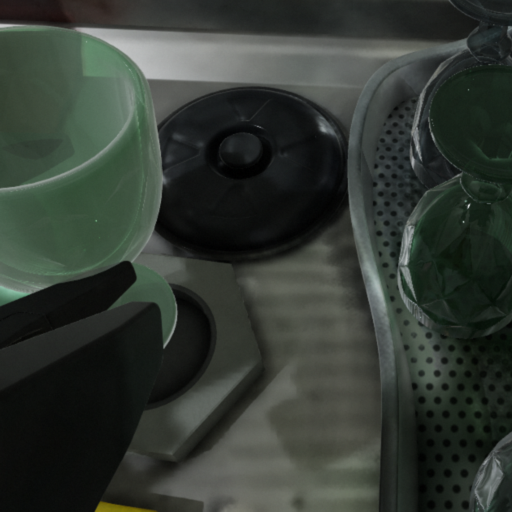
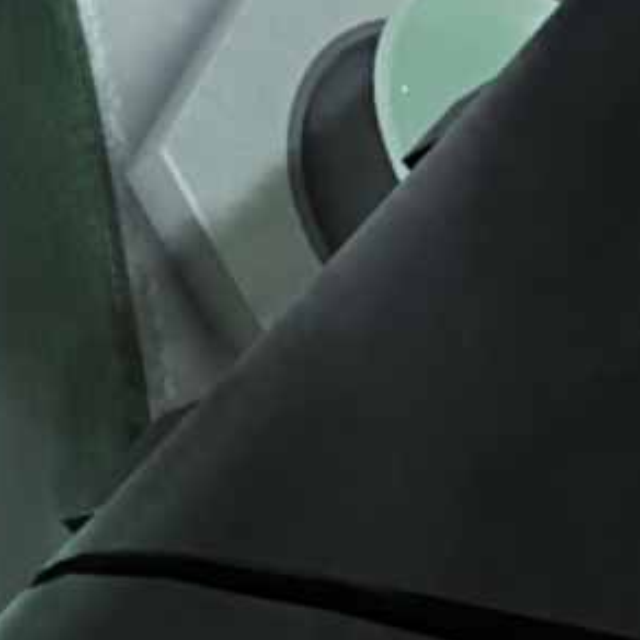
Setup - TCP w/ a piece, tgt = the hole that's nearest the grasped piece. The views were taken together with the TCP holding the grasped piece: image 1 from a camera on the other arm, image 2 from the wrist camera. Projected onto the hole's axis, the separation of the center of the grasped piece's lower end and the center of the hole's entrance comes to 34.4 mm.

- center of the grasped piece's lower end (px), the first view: [109, 320]
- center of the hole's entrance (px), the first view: [147, 343]
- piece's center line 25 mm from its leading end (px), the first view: [98, 295]
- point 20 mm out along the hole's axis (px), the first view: [136, 329]
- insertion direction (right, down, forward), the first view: [-0.06, 0.55, 0.83]
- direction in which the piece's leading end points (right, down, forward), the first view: [-0.15, 0.61, 0.78]
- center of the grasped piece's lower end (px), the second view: [516, 136]
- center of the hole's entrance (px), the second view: [442, 179]
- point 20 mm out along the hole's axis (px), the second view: [502, 151]
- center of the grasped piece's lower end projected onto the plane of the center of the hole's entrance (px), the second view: [409, 187]
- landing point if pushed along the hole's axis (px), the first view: [129, 345]
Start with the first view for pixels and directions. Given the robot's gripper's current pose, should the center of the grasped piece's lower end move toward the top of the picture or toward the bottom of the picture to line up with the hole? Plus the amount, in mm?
up, 1 mm
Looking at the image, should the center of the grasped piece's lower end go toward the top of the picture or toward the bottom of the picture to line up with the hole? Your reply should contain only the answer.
up
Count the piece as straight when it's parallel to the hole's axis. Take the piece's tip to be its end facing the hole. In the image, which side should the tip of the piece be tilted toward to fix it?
Right
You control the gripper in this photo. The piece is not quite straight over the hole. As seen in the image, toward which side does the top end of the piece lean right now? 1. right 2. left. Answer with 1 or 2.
1
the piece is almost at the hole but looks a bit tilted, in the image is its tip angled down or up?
its tip is angled down.
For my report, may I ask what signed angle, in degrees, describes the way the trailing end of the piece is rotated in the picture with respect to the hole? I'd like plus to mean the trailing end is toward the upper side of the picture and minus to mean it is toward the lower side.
+4°
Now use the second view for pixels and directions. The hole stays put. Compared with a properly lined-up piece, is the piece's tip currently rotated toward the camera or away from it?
The tip is rotated 6° toward the camera.
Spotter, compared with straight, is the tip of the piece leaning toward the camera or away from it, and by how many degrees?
Toward the camera, 6°
